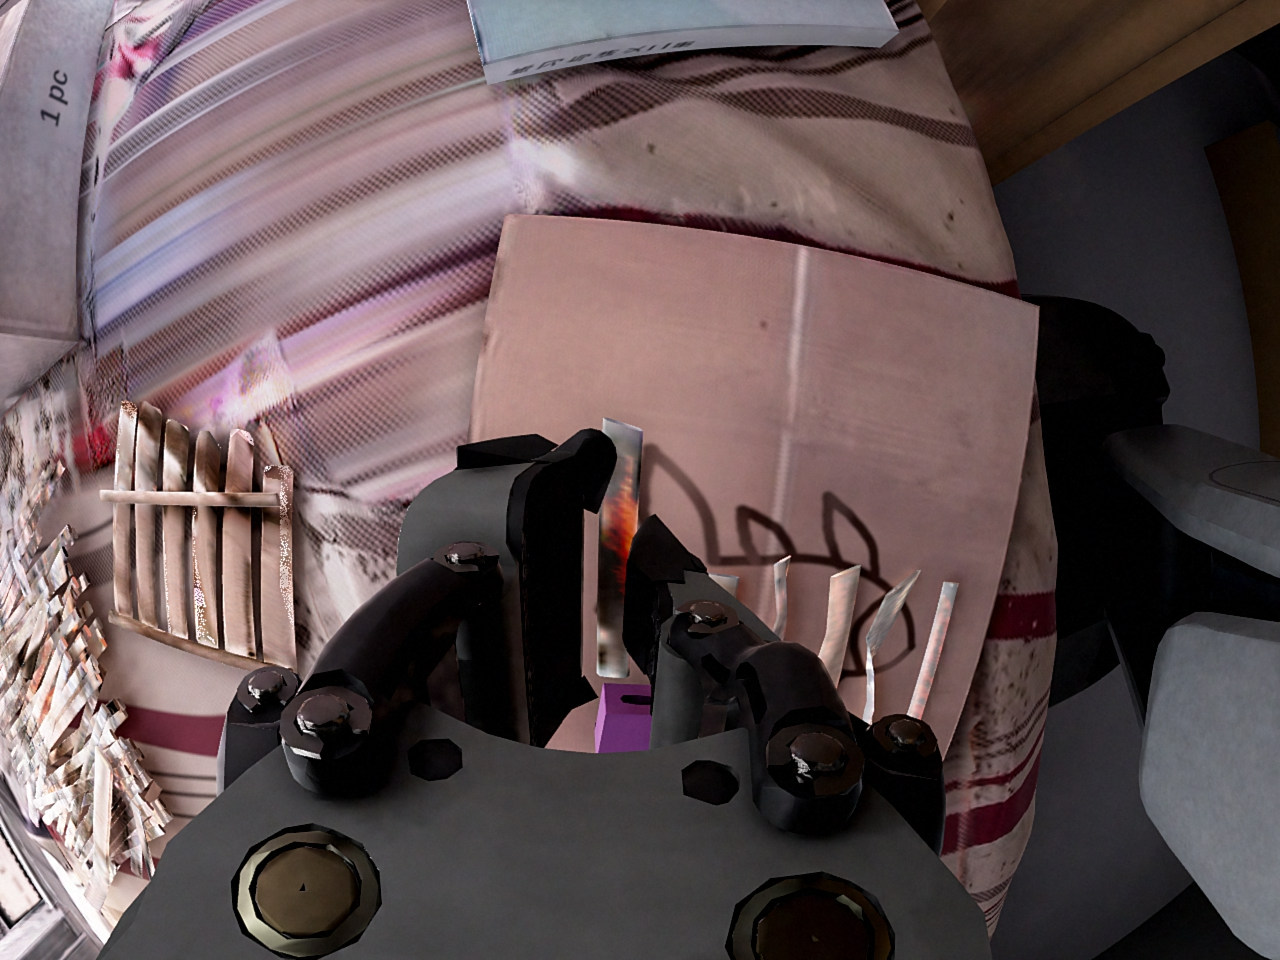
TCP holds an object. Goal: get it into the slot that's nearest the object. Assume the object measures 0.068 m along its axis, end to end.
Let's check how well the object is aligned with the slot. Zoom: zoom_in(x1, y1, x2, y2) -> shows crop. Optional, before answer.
zoom_in(540, 560, 720, 740)
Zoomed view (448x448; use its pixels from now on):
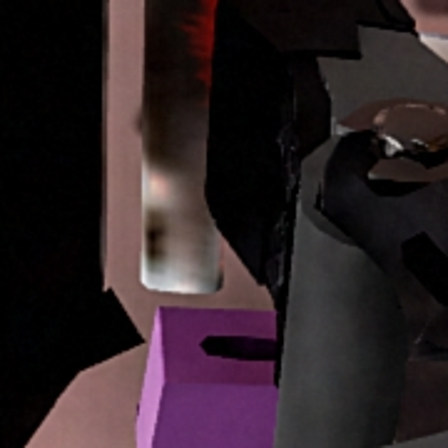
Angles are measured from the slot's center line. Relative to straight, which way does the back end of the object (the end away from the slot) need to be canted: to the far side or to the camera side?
Camera side
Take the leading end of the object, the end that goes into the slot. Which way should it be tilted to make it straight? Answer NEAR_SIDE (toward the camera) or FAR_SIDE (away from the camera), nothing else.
FAR_SIDE
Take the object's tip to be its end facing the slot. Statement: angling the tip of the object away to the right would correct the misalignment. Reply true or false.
false
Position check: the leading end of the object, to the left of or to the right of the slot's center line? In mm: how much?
left, 7.9 mm
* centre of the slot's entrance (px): (244, 348)
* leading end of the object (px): (182, 287)
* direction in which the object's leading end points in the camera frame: [-0.06, 0.94, 0.34]
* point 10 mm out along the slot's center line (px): (259, 287)
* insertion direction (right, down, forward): [-0.16, 0.89, 0.44]
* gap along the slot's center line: 8.6 mm
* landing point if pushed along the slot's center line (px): (172, 339)
